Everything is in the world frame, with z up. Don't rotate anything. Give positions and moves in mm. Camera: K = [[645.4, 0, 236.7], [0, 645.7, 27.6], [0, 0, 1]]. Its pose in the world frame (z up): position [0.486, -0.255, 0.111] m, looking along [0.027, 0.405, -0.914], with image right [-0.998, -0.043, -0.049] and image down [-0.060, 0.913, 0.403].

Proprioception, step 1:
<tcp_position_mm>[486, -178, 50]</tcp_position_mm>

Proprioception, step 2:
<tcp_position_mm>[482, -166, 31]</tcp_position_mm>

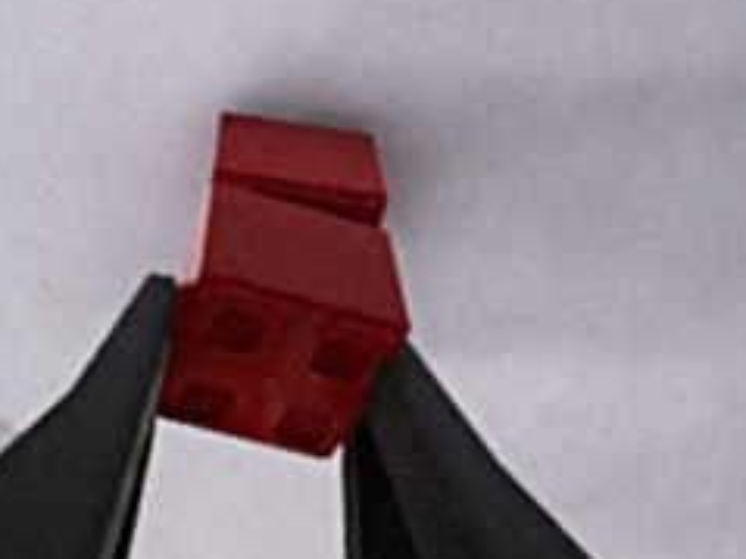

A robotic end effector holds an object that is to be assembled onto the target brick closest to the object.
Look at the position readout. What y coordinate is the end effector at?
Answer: -166 mm

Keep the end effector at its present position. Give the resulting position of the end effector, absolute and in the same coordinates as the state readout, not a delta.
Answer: [482, -166, 31]

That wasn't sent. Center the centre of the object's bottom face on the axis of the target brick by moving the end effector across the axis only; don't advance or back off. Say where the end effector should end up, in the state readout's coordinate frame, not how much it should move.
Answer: [480, -166, 31]

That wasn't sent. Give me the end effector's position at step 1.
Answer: [486, -178, 50]
